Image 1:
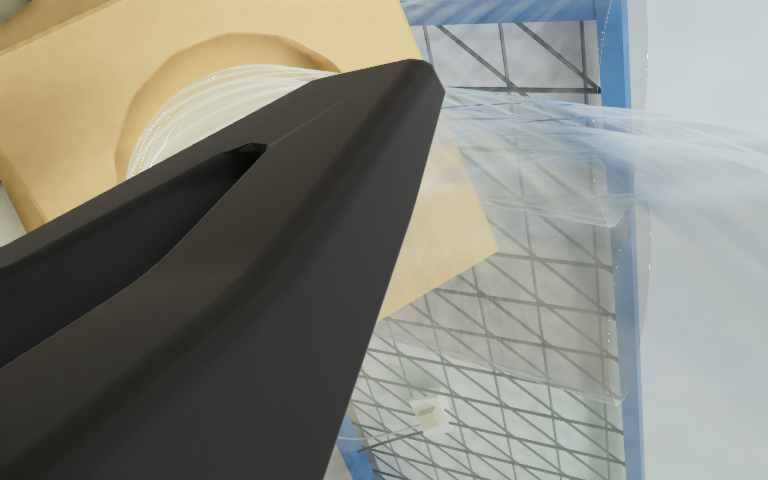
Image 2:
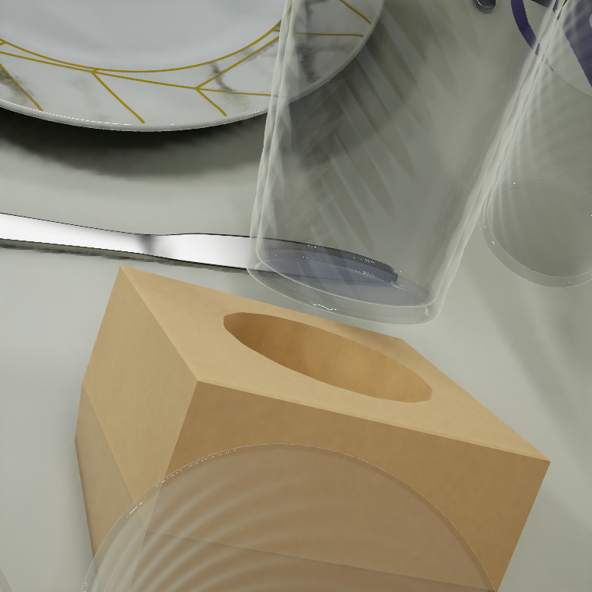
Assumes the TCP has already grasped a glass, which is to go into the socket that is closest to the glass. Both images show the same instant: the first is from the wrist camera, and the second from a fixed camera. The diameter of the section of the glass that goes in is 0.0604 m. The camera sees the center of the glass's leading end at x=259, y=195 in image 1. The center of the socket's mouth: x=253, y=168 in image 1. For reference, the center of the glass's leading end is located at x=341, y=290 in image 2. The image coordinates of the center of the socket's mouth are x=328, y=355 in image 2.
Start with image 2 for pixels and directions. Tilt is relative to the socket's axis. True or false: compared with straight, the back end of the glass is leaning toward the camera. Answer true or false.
true

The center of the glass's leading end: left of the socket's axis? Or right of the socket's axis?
left

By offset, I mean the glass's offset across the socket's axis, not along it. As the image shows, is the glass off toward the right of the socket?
No

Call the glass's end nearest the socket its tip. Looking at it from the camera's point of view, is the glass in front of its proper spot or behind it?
behind

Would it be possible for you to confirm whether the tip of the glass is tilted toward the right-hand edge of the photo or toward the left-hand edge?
It is tilted toward the right-hand edge.

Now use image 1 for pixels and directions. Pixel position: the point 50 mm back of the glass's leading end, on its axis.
x=339, y=279

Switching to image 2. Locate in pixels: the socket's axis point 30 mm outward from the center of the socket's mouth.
x=363, y=257

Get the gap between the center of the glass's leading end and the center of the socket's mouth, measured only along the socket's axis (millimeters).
18.7 mm

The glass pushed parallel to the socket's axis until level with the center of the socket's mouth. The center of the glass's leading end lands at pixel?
x=319, y=350

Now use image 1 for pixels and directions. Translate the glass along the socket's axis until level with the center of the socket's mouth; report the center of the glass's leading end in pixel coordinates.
x=245, y=179

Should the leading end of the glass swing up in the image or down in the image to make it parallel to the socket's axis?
down

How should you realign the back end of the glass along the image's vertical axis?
Tilt it up
